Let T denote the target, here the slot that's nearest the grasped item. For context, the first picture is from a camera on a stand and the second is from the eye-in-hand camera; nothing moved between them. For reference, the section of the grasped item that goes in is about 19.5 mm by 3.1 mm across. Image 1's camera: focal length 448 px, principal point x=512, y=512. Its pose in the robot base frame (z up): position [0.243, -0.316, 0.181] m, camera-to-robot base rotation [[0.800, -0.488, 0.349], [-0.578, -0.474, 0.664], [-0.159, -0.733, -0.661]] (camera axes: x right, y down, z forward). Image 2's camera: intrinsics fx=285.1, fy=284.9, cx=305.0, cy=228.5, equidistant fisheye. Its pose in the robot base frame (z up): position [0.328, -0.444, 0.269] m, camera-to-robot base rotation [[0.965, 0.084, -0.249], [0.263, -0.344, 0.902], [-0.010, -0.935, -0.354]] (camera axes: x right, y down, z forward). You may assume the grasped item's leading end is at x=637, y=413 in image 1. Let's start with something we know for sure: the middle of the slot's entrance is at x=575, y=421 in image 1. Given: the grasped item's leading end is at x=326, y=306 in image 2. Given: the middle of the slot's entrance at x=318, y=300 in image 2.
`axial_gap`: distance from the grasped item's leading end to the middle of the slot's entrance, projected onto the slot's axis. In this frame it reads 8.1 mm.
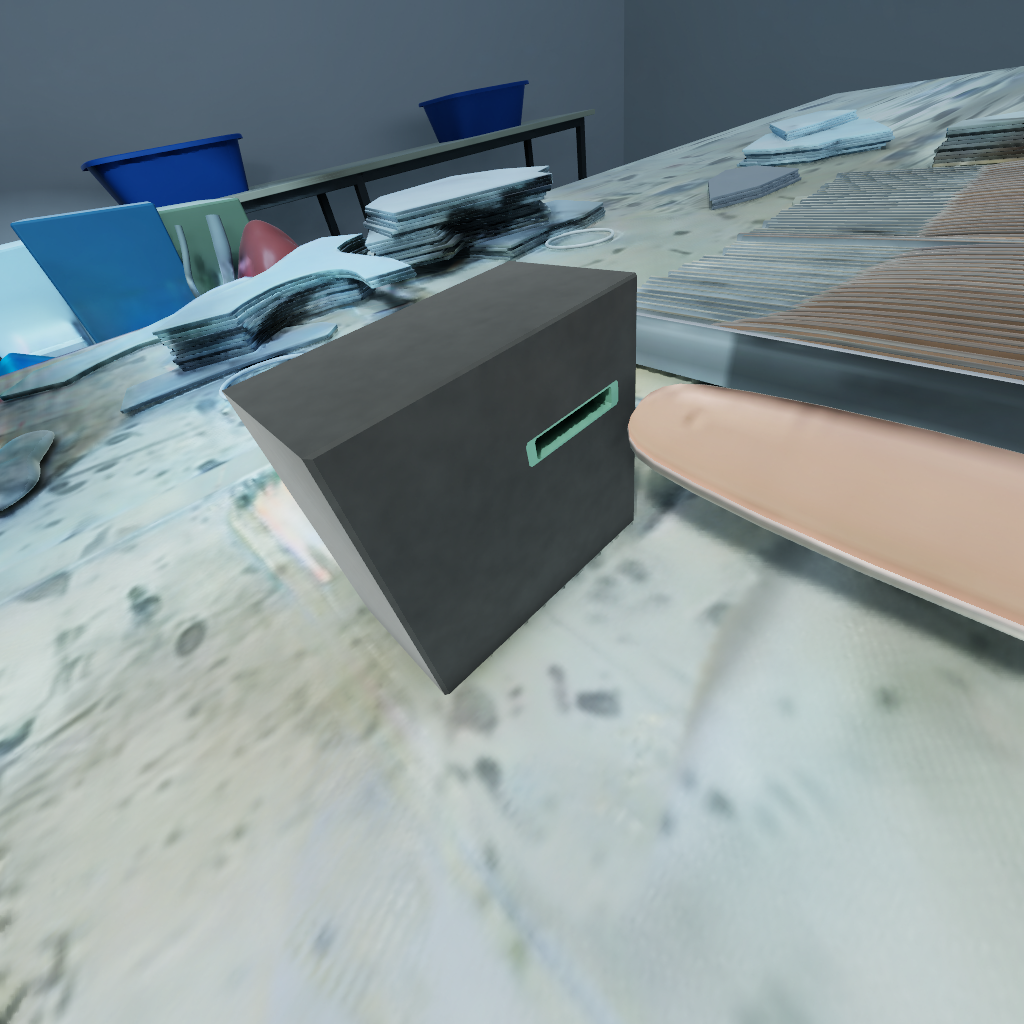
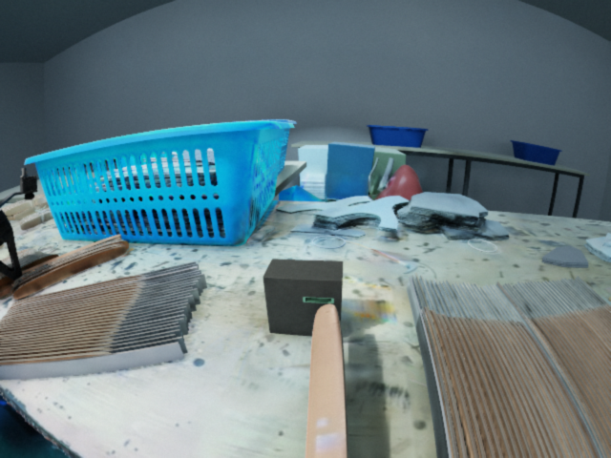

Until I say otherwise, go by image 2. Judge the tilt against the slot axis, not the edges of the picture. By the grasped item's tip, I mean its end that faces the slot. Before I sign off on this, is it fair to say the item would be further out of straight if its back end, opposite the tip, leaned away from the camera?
Yes
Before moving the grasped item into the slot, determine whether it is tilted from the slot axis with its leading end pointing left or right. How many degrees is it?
Left, 5 deg
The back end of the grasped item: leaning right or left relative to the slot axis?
Right
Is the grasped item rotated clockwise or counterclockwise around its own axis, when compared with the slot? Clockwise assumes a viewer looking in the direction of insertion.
Counterclockwise
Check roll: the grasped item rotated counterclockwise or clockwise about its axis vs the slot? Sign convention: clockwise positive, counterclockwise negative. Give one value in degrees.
-22
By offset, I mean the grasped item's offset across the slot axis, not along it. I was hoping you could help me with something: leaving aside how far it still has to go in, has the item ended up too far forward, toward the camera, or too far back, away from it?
forward
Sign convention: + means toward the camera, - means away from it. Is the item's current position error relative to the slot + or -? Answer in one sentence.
The error is +.
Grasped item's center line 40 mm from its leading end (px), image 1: x=917, y=505
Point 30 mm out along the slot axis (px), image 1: x=741, y=482
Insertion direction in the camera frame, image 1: [-0.68, -0.41, 0.61]
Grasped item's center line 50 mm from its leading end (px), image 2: x=327, y=356
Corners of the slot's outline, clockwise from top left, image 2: x=305, y=297, x=331, y=298, x=331, y=303, x=305, y=301
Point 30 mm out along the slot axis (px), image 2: x=314, y=324
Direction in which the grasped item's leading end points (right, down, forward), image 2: [0.05, -0.42, 0.91]
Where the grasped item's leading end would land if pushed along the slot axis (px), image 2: x=327, y=300
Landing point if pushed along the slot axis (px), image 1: x=600, y=401
